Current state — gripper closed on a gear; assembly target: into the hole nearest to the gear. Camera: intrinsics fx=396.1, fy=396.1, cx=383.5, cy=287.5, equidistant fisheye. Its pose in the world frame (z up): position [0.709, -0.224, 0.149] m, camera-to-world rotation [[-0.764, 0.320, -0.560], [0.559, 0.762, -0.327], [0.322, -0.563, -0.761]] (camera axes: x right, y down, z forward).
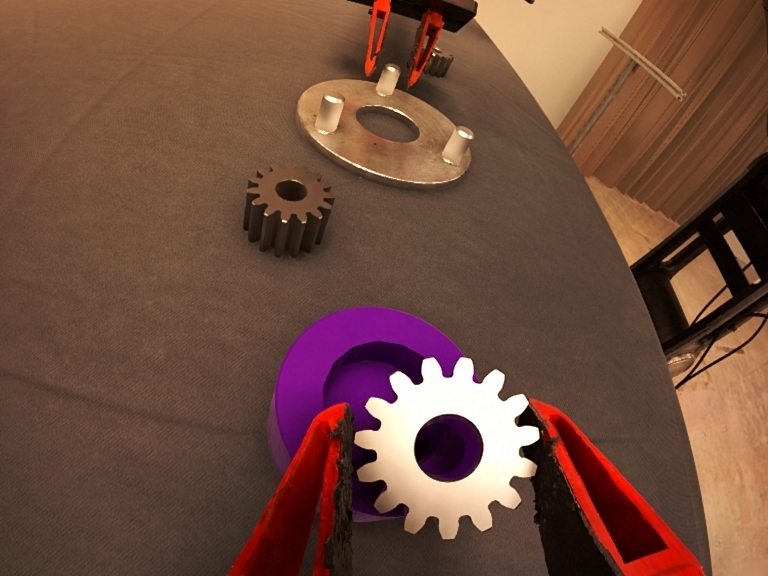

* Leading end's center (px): (438, 449)
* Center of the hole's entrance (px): (390, 402)
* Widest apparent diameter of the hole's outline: 136 px
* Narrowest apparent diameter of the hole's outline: 120 px
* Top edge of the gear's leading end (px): (436, 376)
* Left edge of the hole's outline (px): (322, 393)
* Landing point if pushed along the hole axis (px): (423, 456)
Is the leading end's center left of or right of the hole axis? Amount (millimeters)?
Right, 10.4 mm
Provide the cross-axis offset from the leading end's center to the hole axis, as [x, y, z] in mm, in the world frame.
[-1.6, -19.8, 0.0]
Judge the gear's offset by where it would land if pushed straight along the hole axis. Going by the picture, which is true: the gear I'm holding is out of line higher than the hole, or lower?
lower
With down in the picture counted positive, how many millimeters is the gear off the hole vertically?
16.9 mm
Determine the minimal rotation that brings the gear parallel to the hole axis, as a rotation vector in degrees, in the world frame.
[-2, -25, 0]
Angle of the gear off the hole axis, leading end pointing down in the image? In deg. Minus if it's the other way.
-13
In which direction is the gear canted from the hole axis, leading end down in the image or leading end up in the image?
Up
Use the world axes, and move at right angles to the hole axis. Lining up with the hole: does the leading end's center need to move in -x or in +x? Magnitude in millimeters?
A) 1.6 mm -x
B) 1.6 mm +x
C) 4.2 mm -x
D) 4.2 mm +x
A
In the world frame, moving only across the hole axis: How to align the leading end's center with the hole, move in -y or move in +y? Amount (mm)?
-y, 19.8 mm
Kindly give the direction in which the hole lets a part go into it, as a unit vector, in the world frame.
[0.00, 0.00, -1.00]
